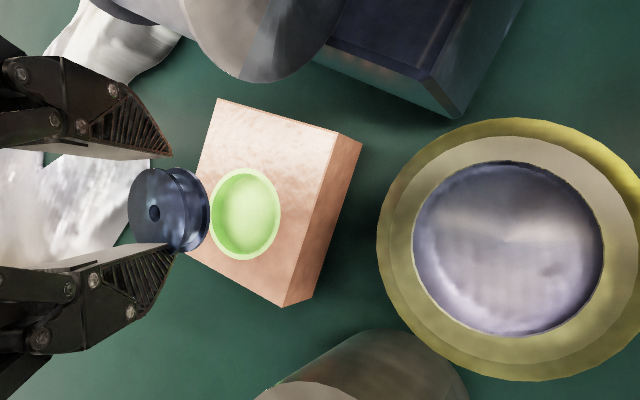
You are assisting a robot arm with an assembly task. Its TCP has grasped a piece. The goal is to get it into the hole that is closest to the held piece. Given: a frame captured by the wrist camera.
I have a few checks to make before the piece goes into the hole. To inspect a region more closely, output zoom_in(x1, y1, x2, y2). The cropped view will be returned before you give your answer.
zoom_in(120, 100, 310, 290)
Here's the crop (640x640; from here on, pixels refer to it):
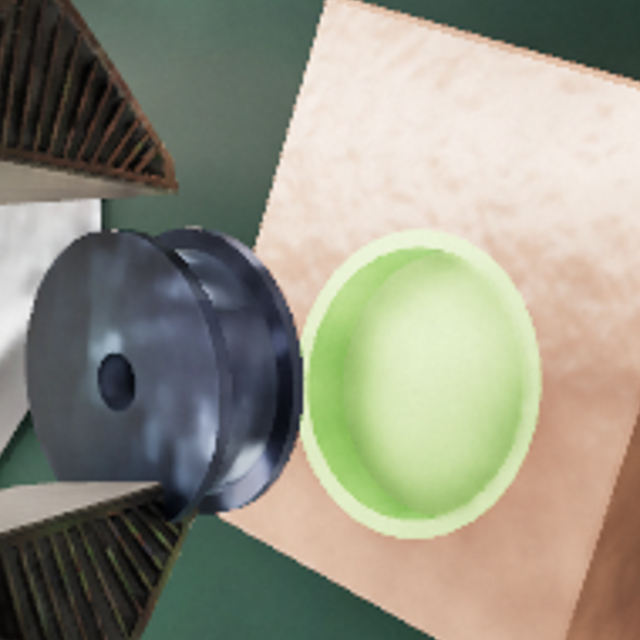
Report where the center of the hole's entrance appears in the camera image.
(411, 383)
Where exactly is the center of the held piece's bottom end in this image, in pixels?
(203, 370)
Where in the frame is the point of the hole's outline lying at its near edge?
(525, 387)
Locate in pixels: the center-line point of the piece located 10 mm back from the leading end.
(143, 378)
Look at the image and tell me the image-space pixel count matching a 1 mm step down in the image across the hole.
6.3
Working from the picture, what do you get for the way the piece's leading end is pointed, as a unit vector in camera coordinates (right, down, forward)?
[0.53, -0.08, 0.85]
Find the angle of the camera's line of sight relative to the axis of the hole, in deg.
39°
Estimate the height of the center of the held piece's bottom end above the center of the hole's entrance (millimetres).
31.1 mm
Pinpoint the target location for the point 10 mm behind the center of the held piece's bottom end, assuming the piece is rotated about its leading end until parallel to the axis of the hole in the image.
(146, 368)
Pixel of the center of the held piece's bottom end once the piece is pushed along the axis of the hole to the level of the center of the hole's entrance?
(351, 376)
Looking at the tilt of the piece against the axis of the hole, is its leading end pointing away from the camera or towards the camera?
towards
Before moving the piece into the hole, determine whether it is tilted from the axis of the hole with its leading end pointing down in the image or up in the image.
up
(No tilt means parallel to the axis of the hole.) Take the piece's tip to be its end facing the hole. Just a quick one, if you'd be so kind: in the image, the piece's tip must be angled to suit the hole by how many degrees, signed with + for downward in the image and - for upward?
+8°
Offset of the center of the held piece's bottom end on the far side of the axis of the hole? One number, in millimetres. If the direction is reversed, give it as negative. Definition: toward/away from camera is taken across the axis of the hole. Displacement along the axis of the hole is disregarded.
12.3
